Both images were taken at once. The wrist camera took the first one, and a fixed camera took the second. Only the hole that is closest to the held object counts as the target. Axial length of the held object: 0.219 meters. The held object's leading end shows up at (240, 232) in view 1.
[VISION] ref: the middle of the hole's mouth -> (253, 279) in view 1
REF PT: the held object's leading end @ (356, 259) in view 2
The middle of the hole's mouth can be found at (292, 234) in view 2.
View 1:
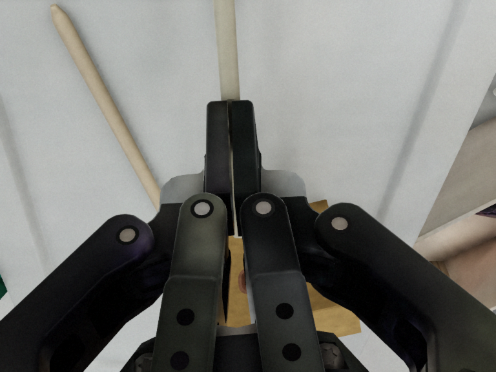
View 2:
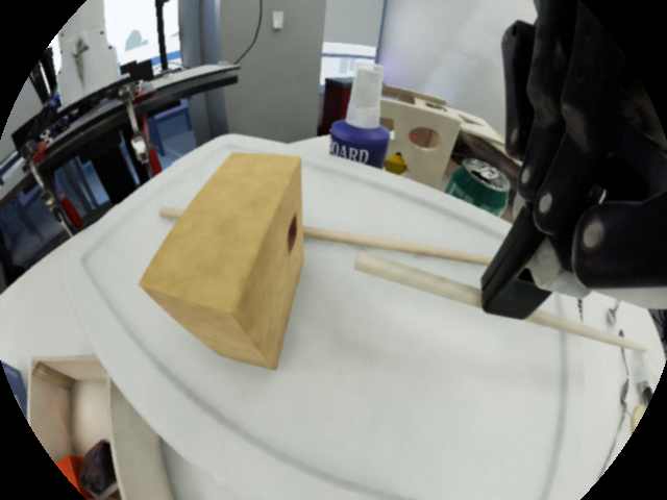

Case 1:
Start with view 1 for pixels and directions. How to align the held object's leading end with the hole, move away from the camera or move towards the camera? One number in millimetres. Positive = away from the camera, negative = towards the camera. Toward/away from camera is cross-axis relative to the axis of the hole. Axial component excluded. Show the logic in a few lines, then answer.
View 1: leading end at (240, 232), hole at (253, 279)
View 2: leading end at (356, 259), hole at (292, 234)
Let g be the gap along the axis, d the offset away from view 1's camera, and s the offset to the right in view 1
s ≈ 2.0 mm
In view 1 it looks 19.0 mm out along the axis: 0.58 g + 0.82 d - 0.01 s = 19.0
In view 2 it looks 22.9 mm out along the axis: 0.98 g + 0.18 d - 0.1 s = 22.9
Solving: g = 22.2 mm, d = 7.5 mm
Answer: -7.5

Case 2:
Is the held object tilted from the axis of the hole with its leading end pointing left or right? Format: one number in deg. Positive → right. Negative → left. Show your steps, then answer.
Leading end at (240, 232)
50 mm back along its center line: (233, 136)
If it were straight, that would be at (204, 141)
The difference has a component of 28.8 px right
At about 3.02 px/mm, that's 28.8 / 3.02 = 9.5 mm
Its rear end leans asin(9.5 / 50) = 11° that way, so its leading end points left
Answer: -11

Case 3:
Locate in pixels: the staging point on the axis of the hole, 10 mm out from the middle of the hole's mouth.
(248, 266)

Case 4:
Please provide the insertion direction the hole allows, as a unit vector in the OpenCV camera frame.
[0.23, 0.66, 0.71]

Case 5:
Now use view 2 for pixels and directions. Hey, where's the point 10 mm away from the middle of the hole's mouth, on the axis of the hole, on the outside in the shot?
(322, 238)

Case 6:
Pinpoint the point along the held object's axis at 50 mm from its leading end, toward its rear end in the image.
(484, 300)

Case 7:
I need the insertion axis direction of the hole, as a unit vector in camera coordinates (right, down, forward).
[-0.99, -0.15, 0.03]

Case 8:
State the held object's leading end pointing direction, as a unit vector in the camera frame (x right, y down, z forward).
[-0.94, -0.30, 0.16]

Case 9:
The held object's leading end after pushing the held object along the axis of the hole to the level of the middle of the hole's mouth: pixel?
(293, 249)

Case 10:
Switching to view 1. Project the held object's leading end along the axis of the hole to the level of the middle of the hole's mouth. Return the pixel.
(252, 264)

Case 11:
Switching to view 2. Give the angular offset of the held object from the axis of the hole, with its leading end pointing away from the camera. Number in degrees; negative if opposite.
7

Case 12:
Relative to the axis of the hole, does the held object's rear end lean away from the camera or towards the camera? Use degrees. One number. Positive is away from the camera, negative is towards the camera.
-7
